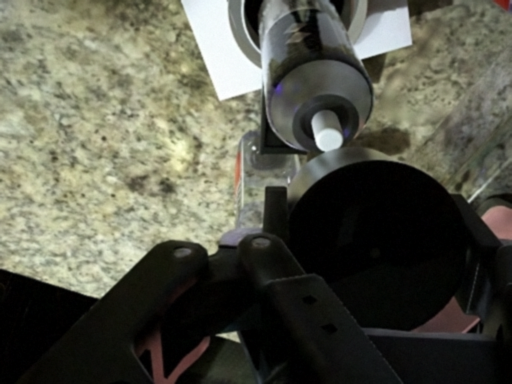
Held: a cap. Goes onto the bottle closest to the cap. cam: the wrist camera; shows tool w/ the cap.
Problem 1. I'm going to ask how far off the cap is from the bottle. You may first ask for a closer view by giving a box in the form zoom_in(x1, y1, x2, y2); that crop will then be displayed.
zoom_in(200, 70, 490, 360)
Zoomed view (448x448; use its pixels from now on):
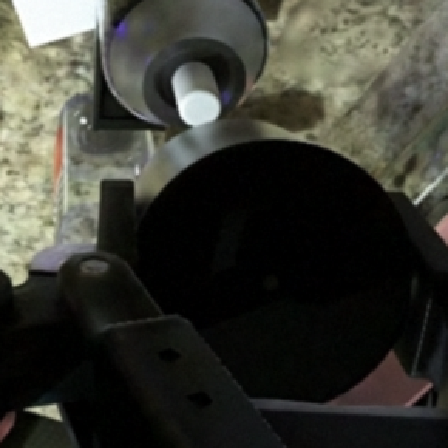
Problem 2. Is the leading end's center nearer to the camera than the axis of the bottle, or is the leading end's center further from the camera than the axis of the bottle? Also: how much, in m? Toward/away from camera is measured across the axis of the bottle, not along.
0.0079 m further
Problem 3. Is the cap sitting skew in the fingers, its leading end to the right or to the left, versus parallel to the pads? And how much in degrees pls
1 degree right
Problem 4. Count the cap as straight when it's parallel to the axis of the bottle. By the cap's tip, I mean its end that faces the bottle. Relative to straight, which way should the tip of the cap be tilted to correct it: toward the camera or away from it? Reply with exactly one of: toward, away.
toward
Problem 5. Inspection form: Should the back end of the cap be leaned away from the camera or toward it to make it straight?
The back end should be leaned 27° away from the camera.
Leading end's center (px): (233, 226)
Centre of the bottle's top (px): (200, 110)
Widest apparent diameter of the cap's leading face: 219 px
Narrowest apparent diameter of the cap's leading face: 210 px
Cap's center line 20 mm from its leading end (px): (246, 247)
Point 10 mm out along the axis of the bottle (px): (206, 129)
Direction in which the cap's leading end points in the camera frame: [0.04, -0.17, 0.99]
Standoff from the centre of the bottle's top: 0.0409 m
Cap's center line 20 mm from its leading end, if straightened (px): (249, 285)
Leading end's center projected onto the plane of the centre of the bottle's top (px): (207, 133)
